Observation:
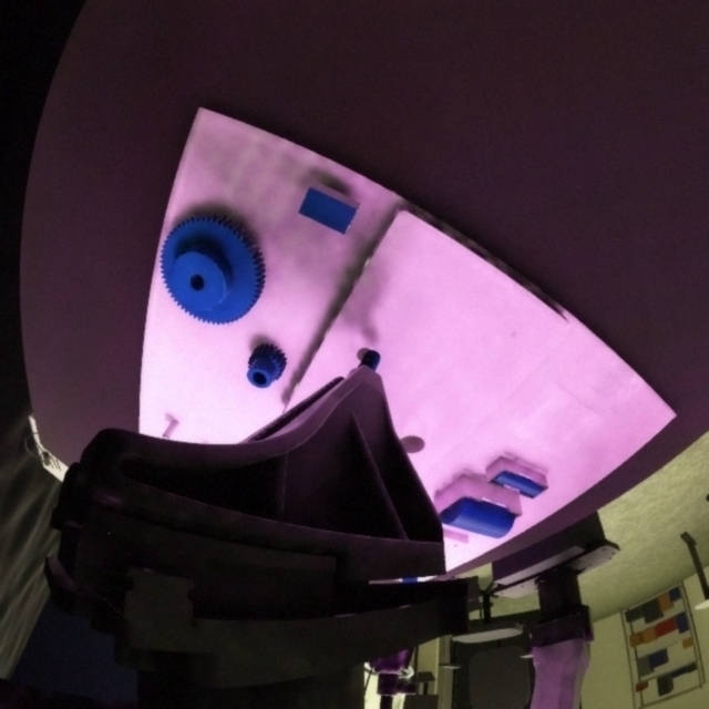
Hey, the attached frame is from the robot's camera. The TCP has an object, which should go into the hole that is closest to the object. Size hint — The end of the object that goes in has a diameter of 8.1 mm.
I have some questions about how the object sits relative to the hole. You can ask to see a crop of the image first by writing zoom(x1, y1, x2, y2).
zoom(330, 280, 450, 400)
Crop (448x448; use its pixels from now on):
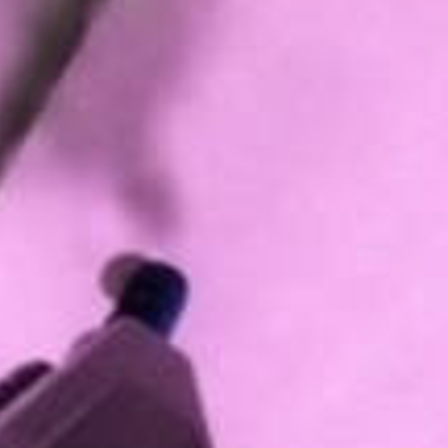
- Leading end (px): (159, 287)
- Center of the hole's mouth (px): (131, 280)
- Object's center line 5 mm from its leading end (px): (149, 306)
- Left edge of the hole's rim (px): (99, 275)
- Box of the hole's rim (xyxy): [99, 254, 162, 306]
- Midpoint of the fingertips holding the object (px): (100, 361)
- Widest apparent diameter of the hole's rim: 64 px
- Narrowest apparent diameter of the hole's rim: 52 px
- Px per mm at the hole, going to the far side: 5.9
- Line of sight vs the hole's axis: 35°
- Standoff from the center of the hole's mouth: 9.2 mm
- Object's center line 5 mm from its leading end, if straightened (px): (156, 309)
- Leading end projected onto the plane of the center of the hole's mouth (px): (164, 248)
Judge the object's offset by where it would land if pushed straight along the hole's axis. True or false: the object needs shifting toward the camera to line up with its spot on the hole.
False
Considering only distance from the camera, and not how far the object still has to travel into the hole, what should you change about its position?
Move it farther from the camera
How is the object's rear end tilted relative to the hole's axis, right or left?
Left
